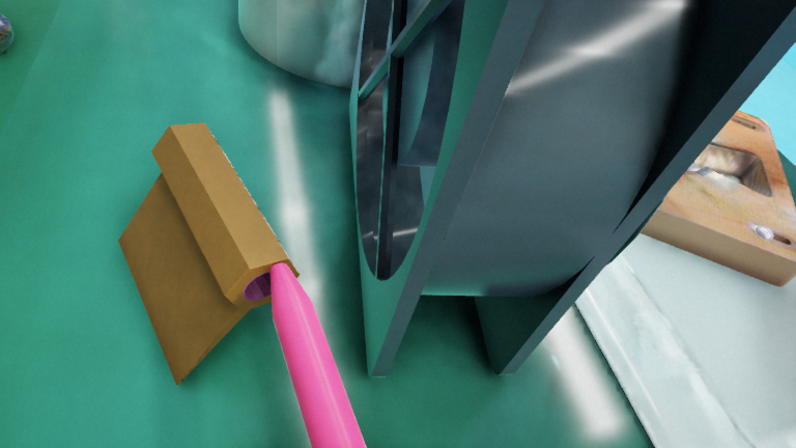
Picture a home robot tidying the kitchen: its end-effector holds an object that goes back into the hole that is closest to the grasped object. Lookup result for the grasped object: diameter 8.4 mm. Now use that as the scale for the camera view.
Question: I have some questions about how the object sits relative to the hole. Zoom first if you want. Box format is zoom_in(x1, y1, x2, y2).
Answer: zoom_in(200, 170, 410, 380)
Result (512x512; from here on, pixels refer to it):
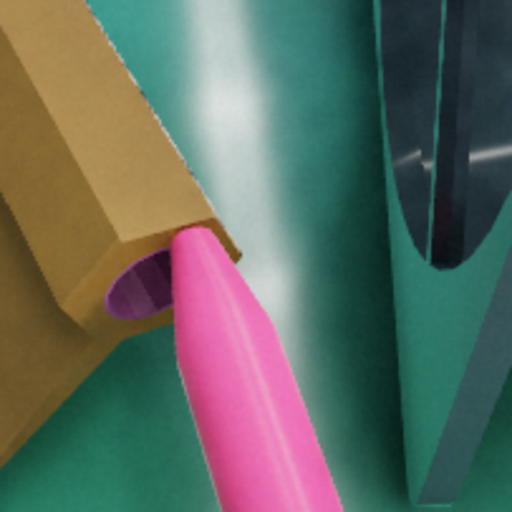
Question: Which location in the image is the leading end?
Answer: (192, 242)
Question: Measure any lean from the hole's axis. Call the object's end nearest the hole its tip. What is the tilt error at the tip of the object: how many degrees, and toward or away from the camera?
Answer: 8° away from the camera
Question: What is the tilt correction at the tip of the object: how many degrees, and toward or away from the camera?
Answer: 8° toward the camera
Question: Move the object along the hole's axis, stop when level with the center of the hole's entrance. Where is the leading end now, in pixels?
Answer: (187, 234)
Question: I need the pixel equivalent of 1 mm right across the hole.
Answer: 11.5
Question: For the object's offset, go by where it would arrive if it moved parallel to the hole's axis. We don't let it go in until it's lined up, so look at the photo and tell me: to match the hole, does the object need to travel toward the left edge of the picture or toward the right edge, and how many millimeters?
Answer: Toward the left edge, 4.3 mm
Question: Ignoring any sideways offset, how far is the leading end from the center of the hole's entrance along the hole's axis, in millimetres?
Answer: 1.0 mm
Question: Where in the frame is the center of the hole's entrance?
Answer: (157, 282)
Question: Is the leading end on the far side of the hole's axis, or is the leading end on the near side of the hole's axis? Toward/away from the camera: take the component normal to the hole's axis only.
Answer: near side
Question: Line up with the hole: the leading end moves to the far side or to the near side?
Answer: far side
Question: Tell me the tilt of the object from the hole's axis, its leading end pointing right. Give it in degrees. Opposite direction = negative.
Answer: 9
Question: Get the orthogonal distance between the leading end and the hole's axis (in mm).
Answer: 6.4
